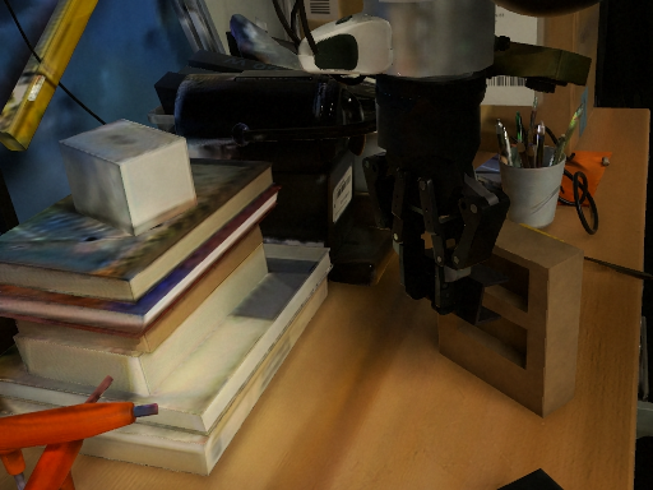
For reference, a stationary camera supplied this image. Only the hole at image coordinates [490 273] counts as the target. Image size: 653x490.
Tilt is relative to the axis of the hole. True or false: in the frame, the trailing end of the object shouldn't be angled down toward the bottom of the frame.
False
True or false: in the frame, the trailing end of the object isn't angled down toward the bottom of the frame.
True
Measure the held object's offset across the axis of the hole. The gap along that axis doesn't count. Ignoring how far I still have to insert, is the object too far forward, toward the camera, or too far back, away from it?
It's too far back.
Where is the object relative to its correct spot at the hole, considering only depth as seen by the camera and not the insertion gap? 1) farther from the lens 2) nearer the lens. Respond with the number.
1
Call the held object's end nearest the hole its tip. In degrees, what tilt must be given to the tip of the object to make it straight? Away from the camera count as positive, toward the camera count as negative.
-10°
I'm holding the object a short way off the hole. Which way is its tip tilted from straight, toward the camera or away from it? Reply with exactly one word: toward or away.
away
